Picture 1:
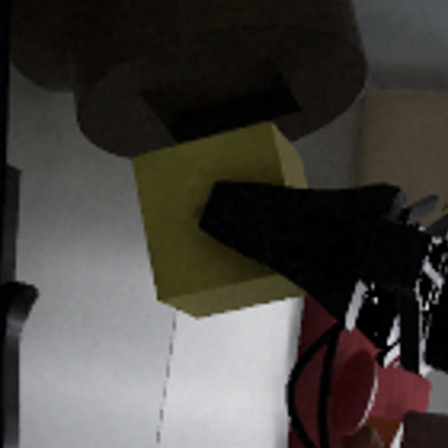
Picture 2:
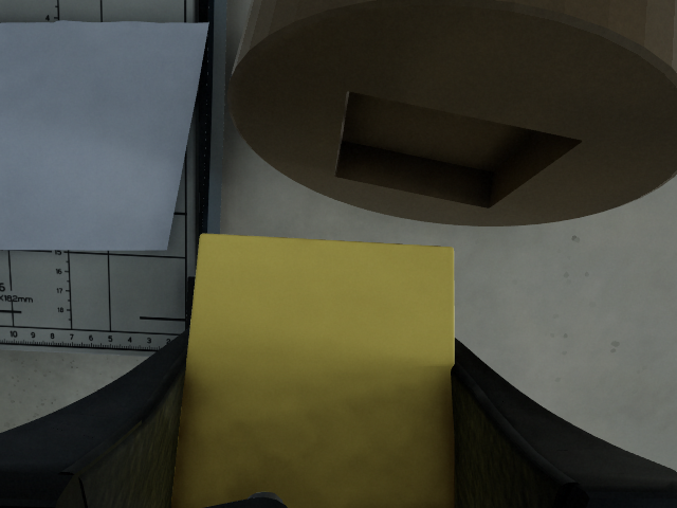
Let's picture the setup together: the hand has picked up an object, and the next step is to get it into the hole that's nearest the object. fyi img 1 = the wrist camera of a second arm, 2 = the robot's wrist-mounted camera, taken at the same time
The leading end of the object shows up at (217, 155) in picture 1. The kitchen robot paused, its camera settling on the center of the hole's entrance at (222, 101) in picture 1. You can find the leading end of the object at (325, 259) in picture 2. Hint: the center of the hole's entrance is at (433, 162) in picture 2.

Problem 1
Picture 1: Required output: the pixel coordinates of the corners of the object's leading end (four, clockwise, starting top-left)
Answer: (130, 156), (271, 120), (300, 154), (170, 186)
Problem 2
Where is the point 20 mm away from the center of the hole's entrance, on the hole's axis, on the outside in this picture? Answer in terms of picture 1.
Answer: (229, 141)
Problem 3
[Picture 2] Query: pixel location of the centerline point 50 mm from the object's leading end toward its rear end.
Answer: (317, 434)
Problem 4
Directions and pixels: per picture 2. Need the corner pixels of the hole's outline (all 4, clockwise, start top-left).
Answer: (346, 90), (583, 140), (488, 208), (334, 176)
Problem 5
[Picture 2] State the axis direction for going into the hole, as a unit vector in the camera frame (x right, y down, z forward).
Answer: [0.19, -0.96, 0.19]
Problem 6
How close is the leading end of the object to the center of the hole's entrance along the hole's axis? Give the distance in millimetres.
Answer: 37.5 mm
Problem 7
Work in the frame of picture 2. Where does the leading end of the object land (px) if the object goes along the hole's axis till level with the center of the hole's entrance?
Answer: (348, 146)
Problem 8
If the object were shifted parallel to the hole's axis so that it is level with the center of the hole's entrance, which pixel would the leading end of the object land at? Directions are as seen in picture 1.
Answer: (203, 77)
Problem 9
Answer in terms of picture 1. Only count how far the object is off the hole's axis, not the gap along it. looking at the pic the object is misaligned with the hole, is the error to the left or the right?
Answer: to the left
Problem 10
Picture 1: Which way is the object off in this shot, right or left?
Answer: It's off to the left.
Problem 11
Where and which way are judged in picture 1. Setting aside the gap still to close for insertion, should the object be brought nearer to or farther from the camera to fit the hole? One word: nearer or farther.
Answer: farther
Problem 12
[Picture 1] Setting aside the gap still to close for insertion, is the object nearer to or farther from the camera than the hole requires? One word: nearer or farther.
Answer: nearer
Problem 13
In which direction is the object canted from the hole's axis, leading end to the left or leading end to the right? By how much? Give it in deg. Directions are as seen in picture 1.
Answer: Left, 1.2 degrees
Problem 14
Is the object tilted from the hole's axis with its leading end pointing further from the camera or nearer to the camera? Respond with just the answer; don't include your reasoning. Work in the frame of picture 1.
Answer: Nearer
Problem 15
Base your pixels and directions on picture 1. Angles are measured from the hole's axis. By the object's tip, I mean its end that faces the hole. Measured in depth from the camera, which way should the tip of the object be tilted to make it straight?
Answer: Away from the camera
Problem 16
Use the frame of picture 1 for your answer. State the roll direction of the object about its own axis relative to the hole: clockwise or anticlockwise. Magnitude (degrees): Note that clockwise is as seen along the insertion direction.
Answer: Anticlockwise, 0.3 degrees
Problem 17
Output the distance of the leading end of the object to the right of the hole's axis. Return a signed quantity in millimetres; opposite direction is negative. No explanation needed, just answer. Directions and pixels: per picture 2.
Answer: -27.4
